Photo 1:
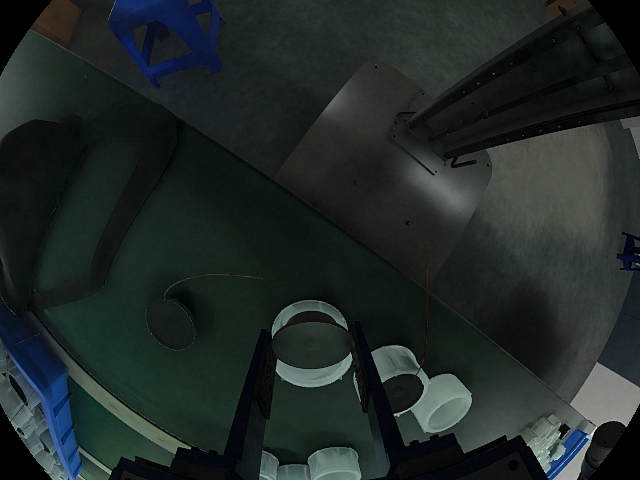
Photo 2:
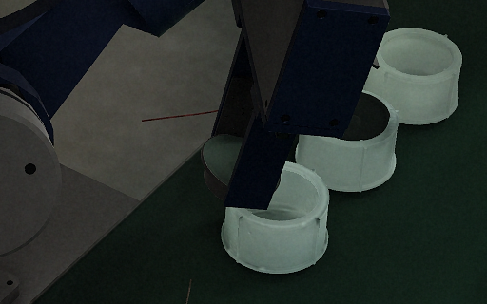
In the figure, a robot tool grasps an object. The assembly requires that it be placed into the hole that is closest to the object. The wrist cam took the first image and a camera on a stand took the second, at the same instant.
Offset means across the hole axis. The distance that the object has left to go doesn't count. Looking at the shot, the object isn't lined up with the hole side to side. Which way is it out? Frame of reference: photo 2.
Left
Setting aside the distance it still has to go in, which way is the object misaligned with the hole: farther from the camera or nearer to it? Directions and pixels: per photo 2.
Nearer
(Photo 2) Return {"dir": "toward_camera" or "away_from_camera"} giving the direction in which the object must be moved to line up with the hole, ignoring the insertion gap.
{"dir": "away_from_camera"}
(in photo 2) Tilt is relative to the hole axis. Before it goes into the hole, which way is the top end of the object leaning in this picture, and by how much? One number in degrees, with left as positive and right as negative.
-21.2°
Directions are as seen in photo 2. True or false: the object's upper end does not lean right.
false
